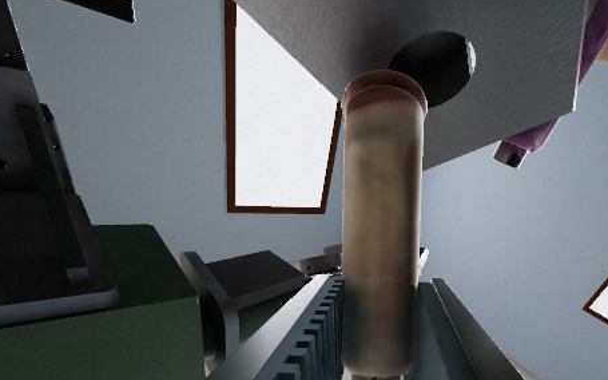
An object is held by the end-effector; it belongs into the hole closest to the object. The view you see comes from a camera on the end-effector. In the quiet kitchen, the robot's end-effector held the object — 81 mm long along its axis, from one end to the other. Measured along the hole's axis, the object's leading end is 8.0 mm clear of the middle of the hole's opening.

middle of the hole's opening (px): (429, 76)
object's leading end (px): (384, 105)
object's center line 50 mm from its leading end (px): (379, 286)
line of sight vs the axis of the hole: 52°
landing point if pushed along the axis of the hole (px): (381, 76)
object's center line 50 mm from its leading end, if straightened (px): (408, 285)
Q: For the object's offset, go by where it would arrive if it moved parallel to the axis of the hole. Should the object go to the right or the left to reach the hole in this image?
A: The right
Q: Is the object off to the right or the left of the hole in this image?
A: The left
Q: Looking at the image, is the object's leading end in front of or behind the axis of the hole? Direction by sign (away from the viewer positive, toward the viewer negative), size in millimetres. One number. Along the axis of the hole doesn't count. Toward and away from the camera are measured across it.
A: -4.6
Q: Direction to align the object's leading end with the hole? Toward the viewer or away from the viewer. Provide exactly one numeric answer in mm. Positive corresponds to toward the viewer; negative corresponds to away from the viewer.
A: -4.6
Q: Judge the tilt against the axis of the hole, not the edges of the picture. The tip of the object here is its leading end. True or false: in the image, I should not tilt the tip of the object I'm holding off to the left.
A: False
